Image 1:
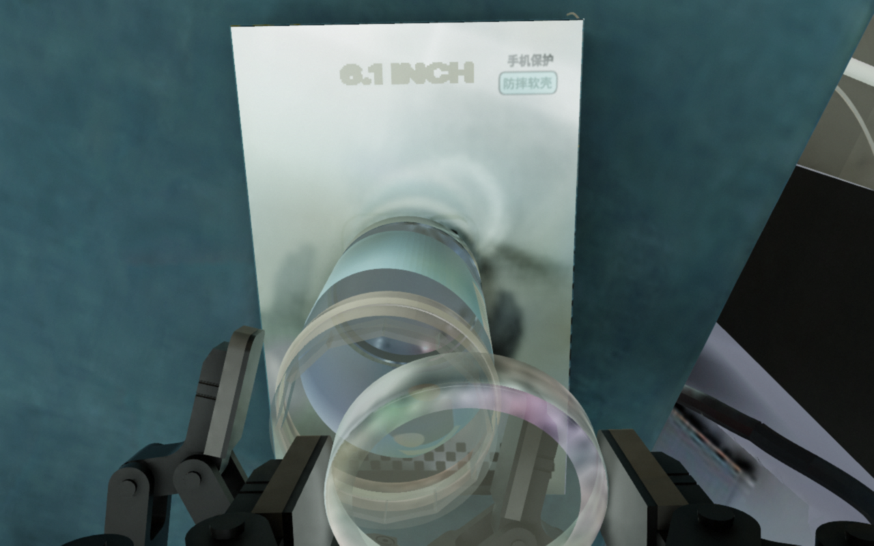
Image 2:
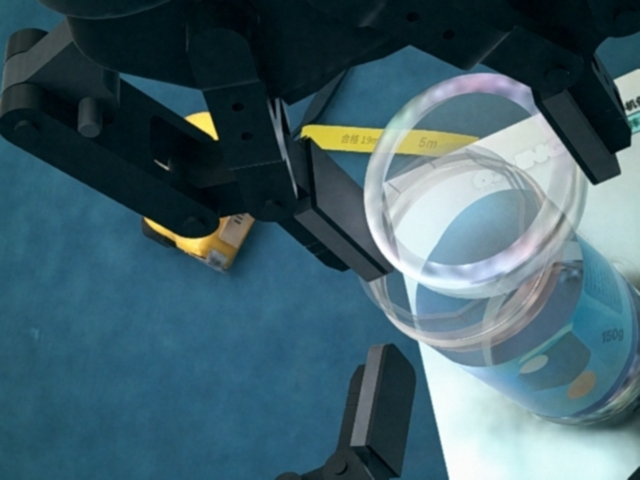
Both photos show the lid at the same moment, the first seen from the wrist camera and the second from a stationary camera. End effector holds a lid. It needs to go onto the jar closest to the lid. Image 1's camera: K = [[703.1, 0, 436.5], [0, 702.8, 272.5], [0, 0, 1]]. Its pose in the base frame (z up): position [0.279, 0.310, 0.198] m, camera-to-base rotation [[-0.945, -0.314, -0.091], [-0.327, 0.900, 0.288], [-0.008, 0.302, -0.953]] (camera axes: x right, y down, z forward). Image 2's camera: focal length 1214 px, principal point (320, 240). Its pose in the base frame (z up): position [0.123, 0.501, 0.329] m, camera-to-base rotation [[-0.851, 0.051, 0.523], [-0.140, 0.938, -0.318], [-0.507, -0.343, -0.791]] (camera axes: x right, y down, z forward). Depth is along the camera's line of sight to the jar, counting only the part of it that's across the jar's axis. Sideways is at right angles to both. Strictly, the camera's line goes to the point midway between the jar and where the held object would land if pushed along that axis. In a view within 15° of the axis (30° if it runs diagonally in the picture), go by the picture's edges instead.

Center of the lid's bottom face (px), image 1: (464, 468)
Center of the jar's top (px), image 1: (382, 429)
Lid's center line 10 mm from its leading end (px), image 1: (466, 501)
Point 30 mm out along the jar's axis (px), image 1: (369, 512)
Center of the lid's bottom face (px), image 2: (480, 191)
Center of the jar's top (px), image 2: (438, 230)
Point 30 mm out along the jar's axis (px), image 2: (386, 188)
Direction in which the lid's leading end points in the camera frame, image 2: [0.48, 0.26, 0.84]
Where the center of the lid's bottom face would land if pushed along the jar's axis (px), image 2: (501, 210)
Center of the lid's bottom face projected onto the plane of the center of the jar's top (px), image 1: (463, 434)
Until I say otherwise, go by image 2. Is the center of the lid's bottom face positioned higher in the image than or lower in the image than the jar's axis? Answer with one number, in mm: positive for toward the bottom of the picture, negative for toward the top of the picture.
-15
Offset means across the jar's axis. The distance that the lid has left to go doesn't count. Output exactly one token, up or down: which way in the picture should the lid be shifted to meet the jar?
down
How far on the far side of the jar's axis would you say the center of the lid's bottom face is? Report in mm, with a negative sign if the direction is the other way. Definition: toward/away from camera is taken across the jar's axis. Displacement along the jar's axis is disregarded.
-10
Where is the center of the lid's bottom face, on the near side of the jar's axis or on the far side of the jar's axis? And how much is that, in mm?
Near side, 10 mm
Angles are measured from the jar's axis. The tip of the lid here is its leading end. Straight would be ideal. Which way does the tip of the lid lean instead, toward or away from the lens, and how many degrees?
Away from the lens, 5°
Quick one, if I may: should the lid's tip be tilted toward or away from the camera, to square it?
Toward
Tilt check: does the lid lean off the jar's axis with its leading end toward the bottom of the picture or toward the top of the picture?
Up
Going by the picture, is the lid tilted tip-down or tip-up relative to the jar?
tip-up
